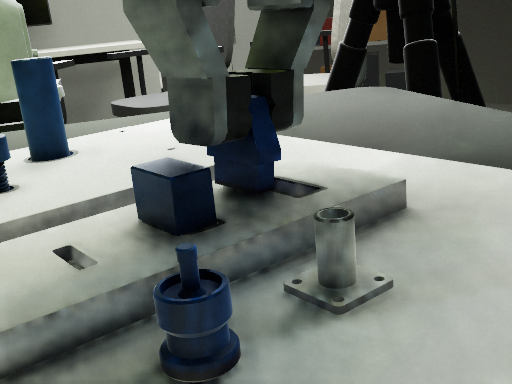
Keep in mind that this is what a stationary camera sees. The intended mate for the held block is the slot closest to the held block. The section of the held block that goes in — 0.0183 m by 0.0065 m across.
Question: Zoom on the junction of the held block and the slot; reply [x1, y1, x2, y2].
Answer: [100, 40, 350, 290]
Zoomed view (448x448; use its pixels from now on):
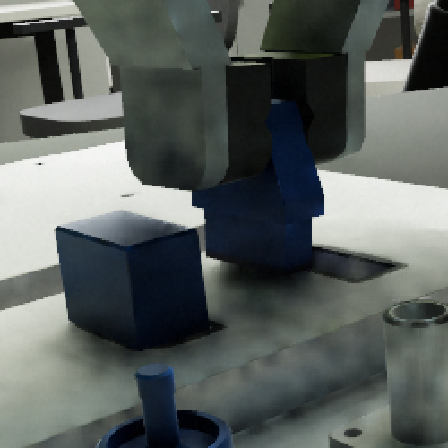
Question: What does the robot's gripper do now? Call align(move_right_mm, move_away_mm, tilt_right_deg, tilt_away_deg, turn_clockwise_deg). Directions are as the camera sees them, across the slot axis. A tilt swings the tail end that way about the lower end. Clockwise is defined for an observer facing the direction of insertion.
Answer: align(12.5, -0.4, -5, -1, 9)
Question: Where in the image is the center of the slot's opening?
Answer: (334, 261)
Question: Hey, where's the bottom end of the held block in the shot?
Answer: (257, 262)
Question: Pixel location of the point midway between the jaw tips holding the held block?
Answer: (252, 177)
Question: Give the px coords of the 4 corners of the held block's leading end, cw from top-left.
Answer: (205, 256), (232, 249), (312, 268), (285, 276)
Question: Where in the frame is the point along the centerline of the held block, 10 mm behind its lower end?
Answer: (256, 202)
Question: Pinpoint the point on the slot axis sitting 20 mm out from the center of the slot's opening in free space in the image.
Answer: (324, 141)
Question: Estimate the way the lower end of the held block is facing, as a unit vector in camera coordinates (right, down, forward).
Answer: [0.01, 0.96, 0.28]
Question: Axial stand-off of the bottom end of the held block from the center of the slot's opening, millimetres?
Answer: 1.0 mm
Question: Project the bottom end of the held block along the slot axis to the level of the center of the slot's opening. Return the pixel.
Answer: (258, 268)
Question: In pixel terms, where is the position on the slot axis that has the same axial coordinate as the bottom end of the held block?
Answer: (333, 256)
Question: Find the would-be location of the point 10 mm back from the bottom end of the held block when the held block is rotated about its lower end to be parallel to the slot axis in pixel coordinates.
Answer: (251, 203)
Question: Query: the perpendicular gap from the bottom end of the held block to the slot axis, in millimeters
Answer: 12.5 mm
